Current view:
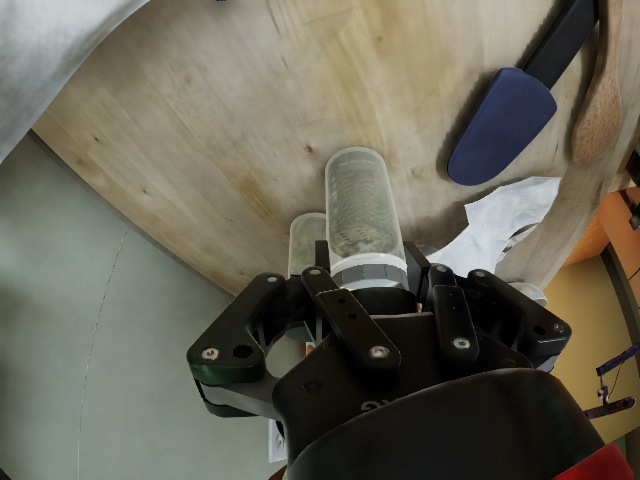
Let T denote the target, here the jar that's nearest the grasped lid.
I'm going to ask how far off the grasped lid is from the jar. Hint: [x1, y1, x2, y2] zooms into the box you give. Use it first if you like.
[300, 210, 460, 370]
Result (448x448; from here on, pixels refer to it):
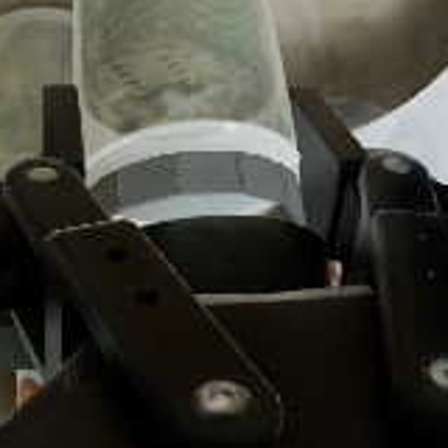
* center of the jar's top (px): (194, 240)
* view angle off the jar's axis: 67°
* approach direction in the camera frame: [-0.02, -0.82, 0.57]
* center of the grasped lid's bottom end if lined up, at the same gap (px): (198, 279)
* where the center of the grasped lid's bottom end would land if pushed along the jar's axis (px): (192, 233)

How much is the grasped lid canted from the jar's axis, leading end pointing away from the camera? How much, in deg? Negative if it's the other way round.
1

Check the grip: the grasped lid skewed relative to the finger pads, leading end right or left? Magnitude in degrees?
Can't tell exactly from this view: somewhere between 26° left and 7° right. I'd look again from closer, or from another side.

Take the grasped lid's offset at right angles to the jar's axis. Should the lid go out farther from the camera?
Yes
